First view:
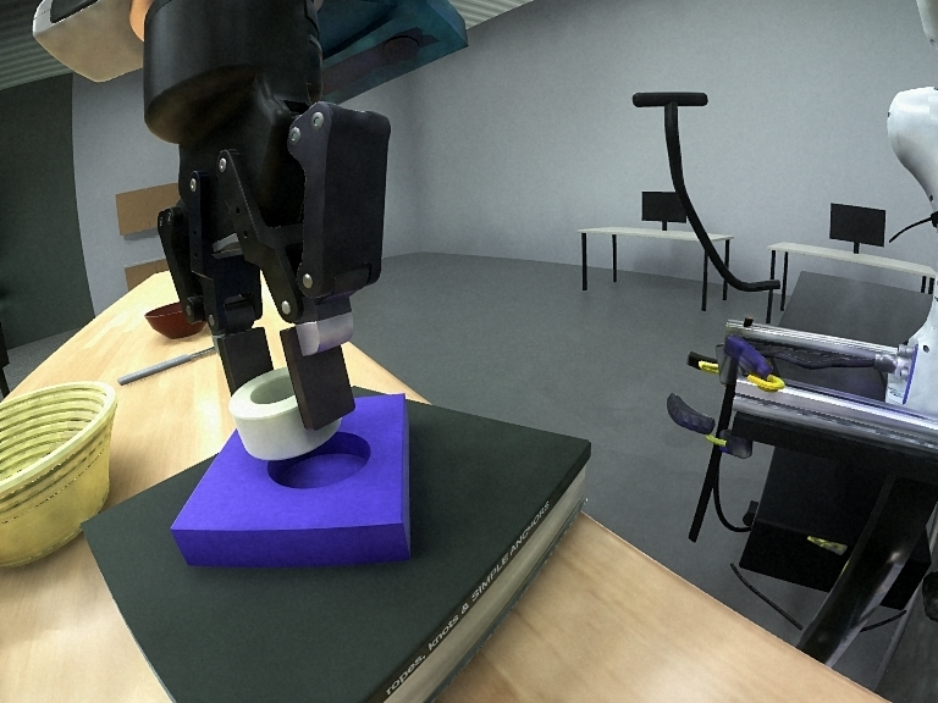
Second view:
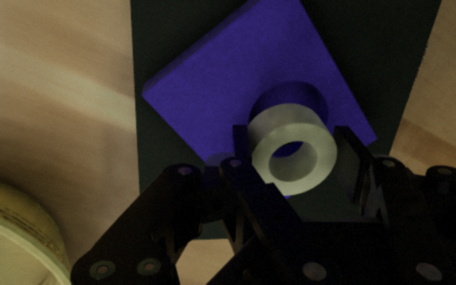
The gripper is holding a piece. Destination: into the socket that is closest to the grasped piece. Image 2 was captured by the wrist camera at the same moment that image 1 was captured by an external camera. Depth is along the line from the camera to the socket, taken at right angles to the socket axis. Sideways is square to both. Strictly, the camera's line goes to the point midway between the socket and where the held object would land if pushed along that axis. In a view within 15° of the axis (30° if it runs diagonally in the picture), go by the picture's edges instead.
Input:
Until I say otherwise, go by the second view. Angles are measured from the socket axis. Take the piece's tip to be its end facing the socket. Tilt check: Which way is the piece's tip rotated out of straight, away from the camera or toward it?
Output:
The tip is rotated 5° toward the camera.
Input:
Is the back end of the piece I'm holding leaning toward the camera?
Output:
No.
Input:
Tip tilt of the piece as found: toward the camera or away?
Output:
As found, the tip is tilted 5° toward the camera.
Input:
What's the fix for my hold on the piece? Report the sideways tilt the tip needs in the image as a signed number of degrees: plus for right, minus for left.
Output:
-4°
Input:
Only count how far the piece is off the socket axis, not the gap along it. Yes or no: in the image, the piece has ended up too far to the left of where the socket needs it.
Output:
Yes
